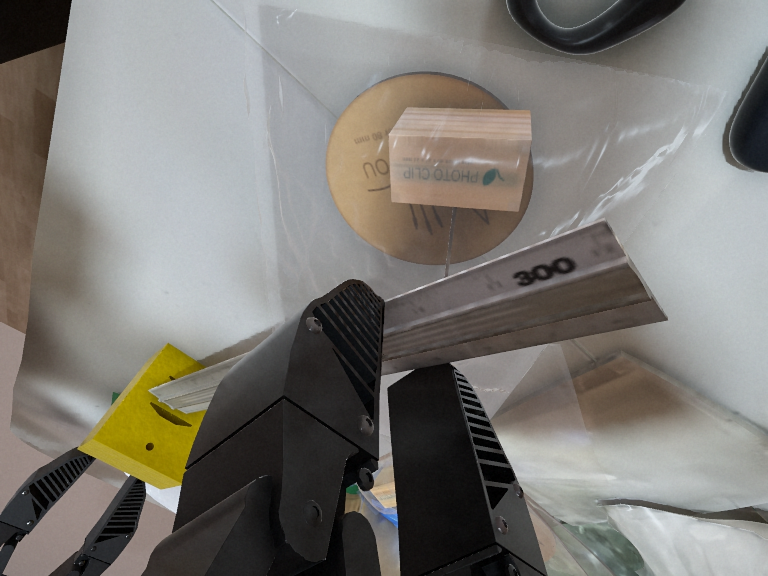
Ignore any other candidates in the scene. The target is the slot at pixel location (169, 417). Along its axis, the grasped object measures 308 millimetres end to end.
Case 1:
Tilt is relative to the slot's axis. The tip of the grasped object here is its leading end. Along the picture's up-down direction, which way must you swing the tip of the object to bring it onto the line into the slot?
Downward
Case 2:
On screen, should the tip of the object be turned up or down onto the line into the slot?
down
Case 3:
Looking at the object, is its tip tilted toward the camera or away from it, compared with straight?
away
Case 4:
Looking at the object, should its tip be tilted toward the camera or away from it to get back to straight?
toward
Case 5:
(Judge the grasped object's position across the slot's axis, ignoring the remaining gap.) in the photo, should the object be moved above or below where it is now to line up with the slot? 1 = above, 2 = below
2
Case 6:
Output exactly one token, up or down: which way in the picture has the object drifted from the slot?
up
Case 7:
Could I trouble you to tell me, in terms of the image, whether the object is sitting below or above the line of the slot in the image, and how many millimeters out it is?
Above, 10 mm
